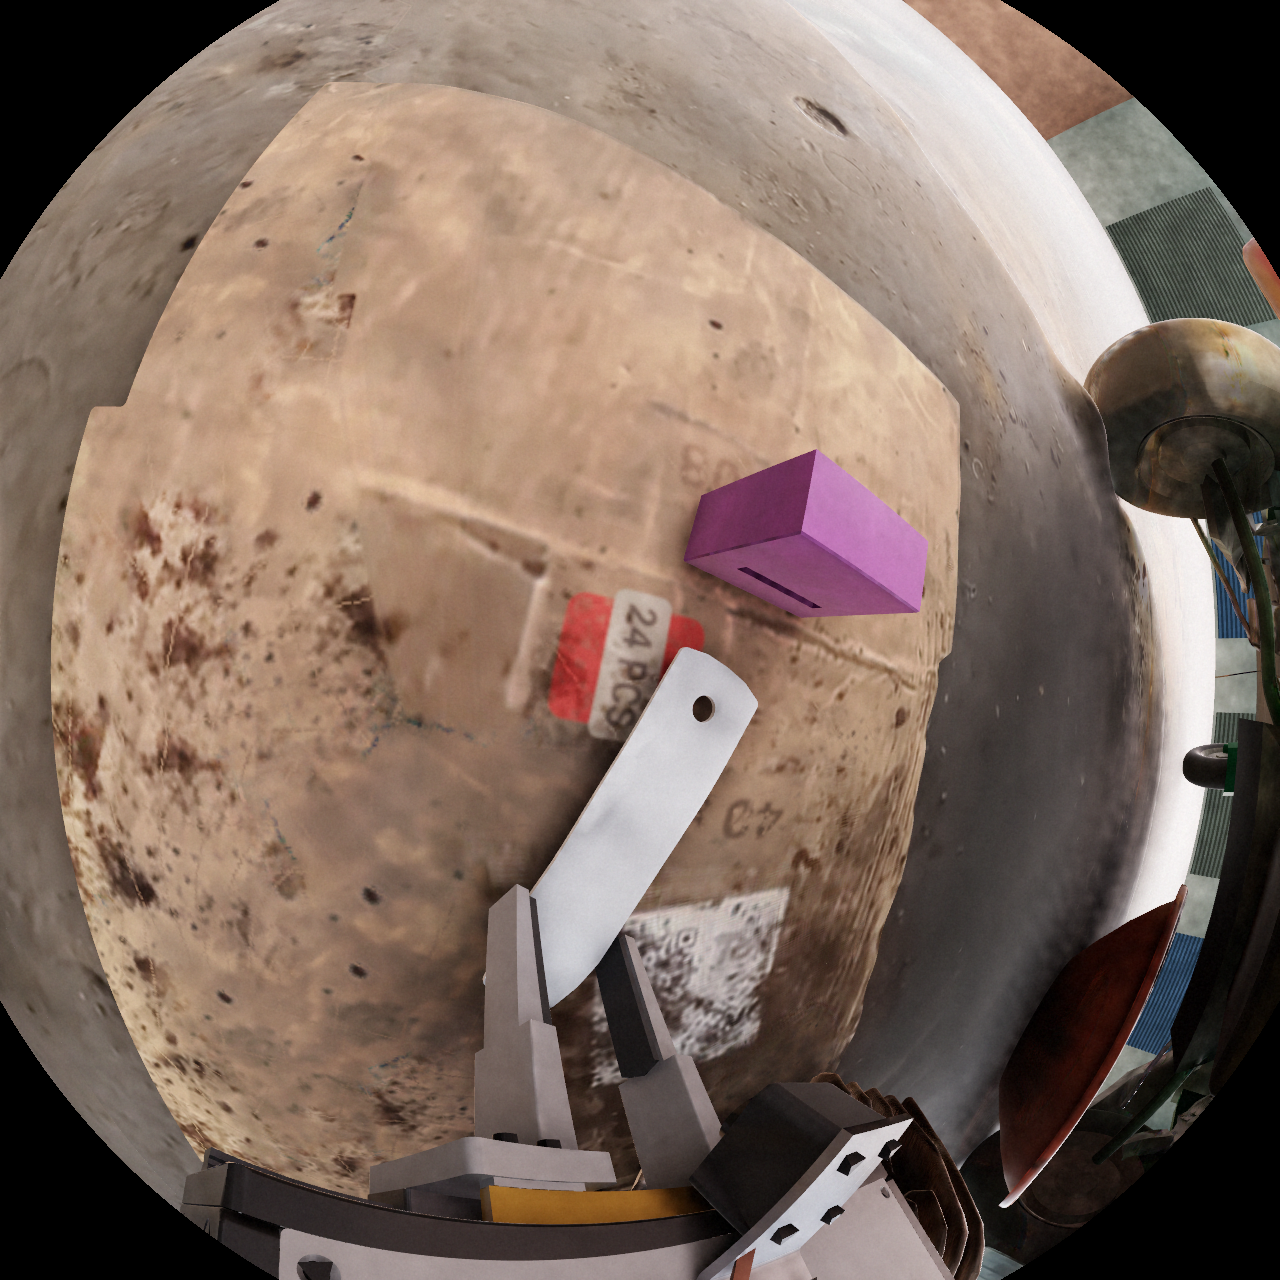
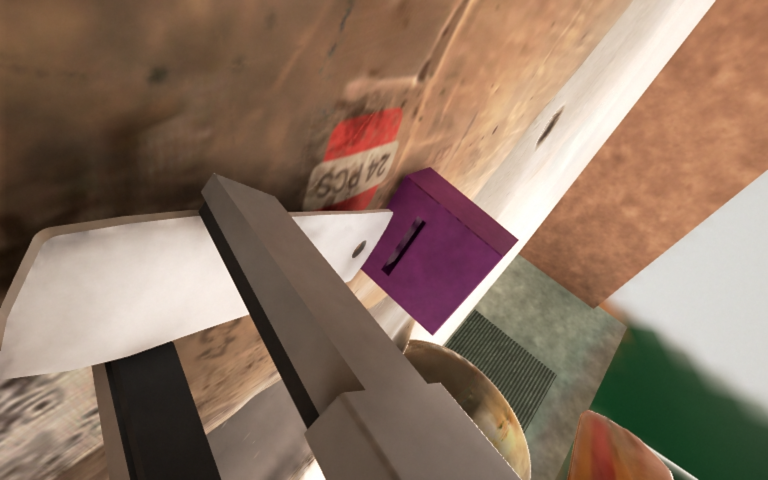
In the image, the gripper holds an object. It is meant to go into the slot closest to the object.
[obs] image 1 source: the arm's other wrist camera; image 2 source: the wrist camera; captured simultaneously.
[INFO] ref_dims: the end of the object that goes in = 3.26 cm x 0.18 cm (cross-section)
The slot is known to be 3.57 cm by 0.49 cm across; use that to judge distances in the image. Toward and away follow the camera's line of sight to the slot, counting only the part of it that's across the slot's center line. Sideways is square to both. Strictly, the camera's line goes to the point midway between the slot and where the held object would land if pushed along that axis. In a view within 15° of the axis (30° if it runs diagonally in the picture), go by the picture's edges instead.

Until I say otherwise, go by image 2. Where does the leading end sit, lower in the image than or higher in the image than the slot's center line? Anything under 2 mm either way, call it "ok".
higher

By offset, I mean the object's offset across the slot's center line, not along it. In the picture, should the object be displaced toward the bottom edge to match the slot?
Yes

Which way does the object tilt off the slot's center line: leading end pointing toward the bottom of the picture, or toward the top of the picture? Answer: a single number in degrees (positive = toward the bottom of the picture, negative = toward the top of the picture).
7

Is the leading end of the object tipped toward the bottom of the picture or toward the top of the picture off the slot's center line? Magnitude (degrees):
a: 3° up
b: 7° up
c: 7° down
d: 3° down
c

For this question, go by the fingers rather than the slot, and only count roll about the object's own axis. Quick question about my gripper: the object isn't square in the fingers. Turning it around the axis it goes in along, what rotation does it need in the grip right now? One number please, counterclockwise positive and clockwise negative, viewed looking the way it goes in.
-7°

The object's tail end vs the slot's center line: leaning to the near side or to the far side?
near side

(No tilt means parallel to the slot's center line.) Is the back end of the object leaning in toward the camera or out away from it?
toward

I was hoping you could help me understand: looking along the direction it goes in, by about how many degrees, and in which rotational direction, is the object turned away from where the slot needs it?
6° counterclockwise

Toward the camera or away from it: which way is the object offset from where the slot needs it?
Toward
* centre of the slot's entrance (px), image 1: (781, 588)
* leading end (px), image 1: (727, 668)
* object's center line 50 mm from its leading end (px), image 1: (643, 809)
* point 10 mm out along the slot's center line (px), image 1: (775, 617)
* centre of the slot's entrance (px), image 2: (402, 247)
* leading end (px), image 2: (372, 246)
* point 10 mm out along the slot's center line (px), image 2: (391, 254)
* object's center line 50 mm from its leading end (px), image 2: (305, 258)
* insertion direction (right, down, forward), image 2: [0.52, -0.29, 0.81]
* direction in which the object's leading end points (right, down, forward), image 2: [0.36, -0.06, 0.93]
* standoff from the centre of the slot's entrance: 30.5 mm
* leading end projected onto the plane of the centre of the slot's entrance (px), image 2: (408, 225)
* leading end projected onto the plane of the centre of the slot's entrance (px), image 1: (751, 577)

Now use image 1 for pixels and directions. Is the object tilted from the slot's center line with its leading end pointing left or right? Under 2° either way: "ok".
right
